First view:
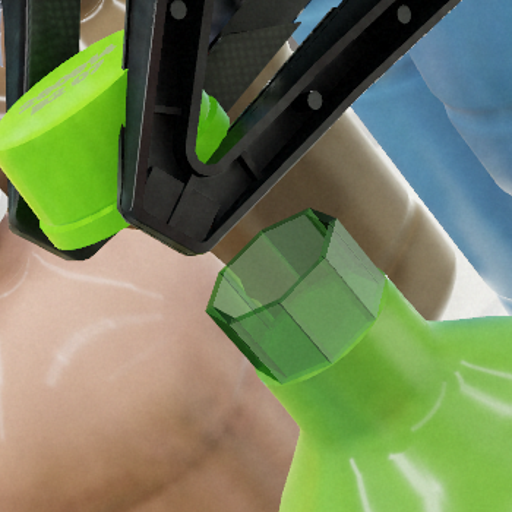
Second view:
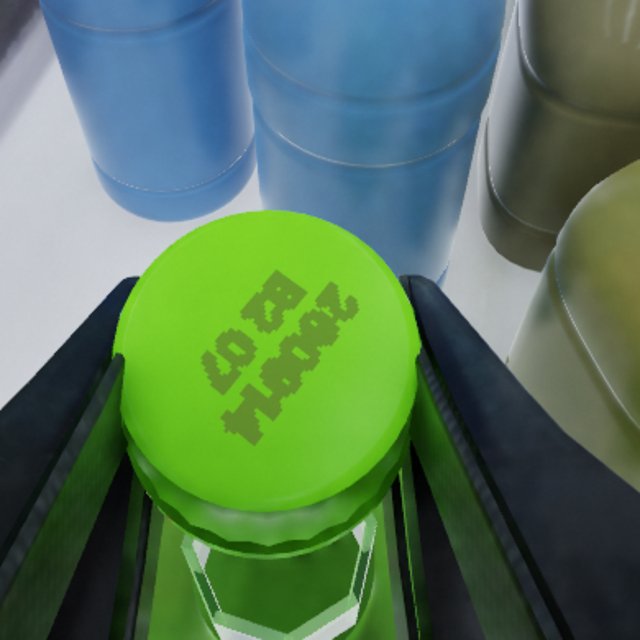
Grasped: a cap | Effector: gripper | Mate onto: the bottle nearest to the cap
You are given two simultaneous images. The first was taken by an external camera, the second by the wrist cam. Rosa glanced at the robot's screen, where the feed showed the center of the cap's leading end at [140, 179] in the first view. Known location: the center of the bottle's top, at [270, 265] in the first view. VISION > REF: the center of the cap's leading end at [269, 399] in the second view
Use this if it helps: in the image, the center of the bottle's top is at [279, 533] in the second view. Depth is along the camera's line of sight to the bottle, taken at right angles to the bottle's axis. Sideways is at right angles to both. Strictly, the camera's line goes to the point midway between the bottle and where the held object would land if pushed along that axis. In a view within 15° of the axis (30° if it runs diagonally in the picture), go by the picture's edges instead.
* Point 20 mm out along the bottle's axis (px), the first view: [194, 175]
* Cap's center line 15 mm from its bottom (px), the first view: [81, 100]
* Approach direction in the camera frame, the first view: [0.57, 0.69, 0.45]
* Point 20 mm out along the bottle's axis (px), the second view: [272, 486]
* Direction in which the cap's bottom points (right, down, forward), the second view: [-0.03, 0.58, 0.82]
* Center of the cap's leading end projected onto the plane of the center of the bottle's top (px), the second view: [278, 474]
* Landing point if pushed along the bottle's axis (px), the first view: [244, 299]
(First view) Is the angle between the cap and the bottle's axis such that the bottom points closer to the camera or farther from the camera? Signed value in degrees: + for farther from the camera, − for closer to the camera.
-4
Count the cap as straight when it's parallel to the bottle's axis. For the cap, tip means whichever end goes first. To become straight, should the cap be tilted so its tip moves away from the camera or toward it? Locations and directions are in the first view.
It should be tilted so its tip moves away from the camera.
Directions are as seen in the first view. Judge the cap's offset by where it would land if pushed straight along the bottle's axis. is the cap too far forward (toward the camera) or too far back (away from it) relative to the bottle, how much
too far forward, 3.6 mm
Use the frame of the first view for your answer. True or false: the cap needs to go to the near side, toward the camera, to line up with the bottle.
False
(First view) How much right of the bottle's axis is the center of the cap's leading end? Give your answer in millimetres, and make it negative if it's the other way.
-6.6
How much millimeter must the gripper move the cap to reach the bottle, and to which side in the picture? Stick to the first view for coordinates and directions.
6.6 mm to the right
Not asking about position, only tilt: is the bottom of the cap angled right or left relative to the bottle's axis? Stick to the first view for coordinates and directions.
Left
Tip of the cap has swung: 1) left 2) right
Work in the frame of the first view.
1
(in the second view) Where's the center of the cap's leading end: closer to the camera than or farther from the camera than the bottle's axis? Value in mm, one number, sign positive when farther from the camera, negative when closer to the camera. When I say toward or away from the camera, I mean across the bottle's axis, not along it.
7.5
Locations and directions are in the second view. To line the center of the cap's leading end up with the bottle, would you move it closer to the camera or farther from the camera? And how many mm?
Closer, 7.5 mm
